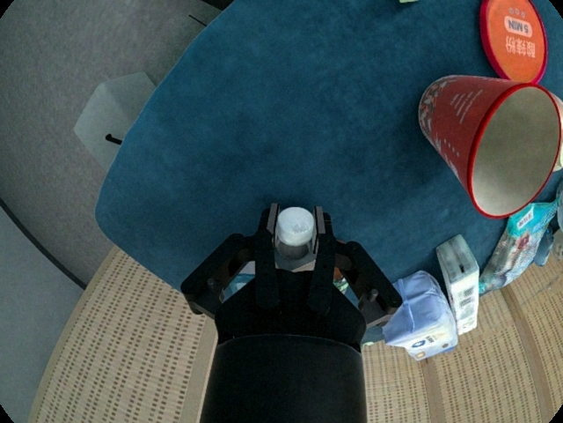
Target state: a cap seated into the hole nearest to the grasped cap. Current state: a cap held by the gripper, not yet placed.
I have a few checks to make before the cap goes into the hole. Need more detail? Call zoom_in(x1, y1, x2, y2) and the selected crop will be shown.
zoom_in(240, 170, 340, 270)
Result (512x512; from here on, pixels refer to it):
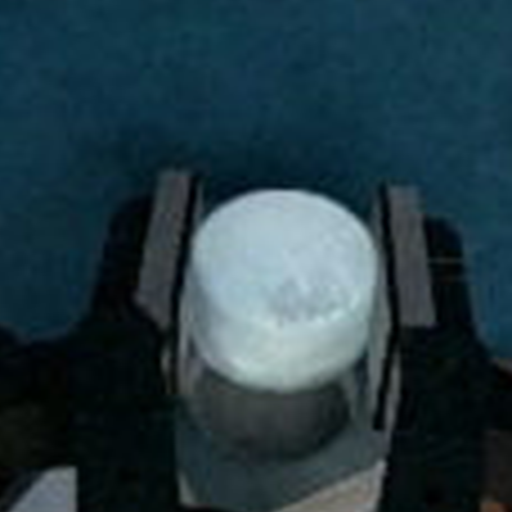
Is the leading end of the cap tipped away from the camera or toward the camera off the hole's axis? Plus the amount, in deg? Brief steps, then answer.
If it were straight, the cap would be seen about 35° from end-on
It's seen about 39° from end-on
Its tail end leans 39 - 35 = 4° away from the camera, so its leading end points toward the camera
=> Toward, 4 deg
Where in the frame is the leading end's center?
[279, 319]
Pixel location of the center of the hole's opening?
[271, 386]
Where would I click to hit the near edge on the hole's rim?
[263, 462]
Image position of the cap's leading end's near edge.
[271, 392]
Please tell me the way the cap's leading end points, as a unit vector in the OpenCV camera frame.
[-0.01, 0.70, 0.71]
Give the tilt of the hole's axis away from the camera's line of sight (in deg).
32 deg
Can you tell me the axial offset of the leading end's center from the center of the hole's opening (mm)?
21.9 mm
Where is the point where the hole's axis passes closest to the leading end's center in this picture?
[279, 318]
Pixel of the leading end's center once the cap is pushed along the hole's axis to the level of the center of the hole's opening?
[271, 387]
